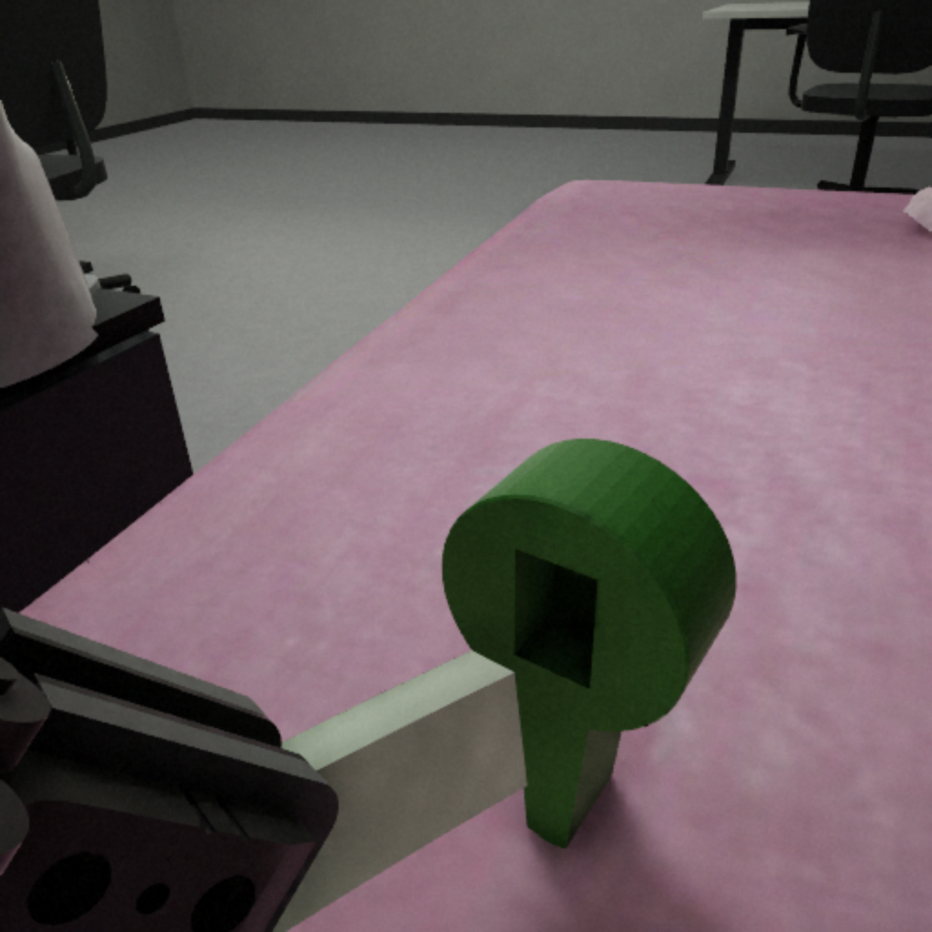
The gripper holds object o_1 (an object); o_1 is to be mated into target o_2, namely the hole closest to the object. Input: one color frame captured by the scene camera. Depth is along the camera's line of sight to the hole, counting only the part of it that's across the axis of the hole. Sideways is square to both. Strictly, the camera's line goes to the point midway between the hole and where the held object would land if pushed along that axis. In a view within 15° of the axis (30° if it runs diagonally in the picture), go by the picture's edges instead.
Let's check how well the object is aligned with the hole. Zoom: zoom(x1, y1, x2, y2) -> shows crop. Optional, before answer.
zoom(290, 410, 780, 900)
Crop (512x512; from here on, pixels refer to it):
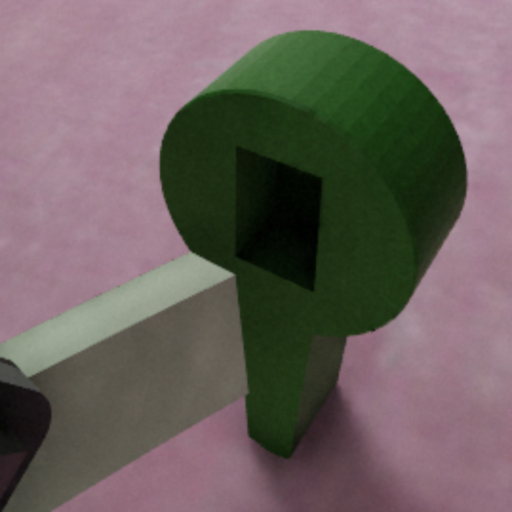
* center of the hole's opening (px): (275, 220)
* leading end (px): (219, 321)
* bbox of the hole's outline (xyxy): [235, 145, 322, 292]
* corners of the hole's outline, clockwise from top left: (235, 145), (322, 178), (314, 292), (235, 256)
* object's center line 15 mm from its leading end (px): (134, 371)
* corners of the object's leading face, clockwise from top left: (190, 251), (235, 274), (248, 393), (204, 364)
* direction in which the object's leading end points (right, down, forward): [0.78, -0.26, 0.57]
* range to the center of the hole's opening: 14.1 cm
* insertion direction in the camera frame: [0.57, -0.44, 0.70]
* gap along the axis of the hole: 21.3 mm
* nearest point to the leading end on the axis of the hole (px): (202, 305)
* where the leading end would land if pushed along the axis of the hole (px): (290, 234)
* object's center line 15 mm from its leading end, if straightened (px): (157, 397)

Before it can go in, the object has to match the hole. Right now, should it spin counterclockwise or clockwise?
clockwise

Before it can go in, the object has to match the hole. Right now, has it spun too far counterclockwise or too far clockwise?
counterclockwise
